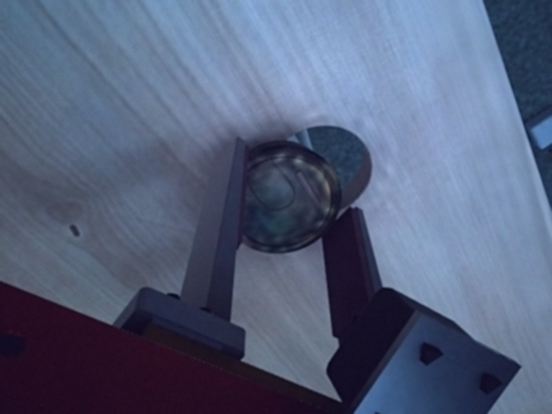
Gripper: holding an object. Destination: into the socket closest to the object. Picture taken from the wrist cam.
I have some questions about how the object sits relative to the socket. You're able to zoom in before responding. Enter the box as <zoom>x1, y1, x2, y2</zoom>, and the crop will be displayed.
<zoom>160, 30, 450, 320</zoom>
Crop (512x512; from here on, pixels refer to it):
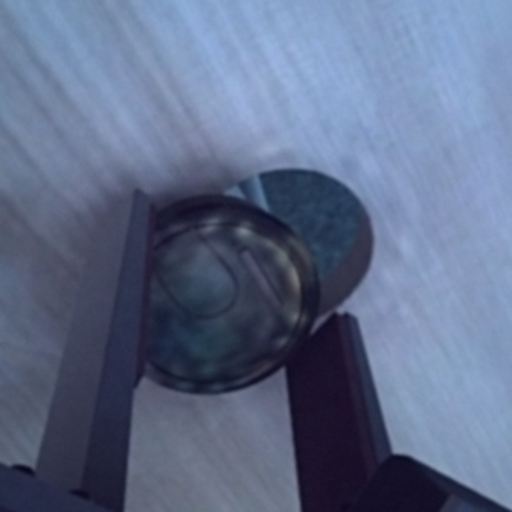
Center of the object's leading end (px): [209, 276]
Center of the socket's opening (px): [284, 252]
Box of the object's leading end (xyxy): [121, 193, 295, 352]
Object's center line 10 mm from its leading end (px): [214, 295]
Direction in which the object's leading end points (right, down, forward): [-0.13, -0.47, 0.87]
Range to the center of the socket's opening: 22.9 cm
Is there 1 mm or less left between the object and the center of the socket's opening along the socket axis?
No
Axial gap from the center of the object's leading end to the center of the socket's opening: 6.6 mm
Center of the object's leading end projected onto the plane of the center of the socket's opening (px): [206, 262]
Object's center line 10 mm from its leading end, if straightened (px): [212, 298]
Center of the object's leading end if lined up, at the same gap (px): [288, 266]
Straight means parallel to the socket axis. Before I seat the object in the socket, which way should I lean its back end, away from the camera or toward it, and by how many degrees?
Away from the camera, by 5 degrees.
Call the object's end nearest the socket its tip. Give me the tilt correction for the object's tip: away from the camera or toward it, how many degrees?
Toward the camera, 5°
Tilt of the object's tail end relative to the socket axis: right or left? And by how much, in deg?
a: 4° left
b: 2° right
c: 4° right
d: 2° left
c
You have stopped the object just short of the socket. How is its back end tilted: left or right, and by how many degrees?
Right, 4°
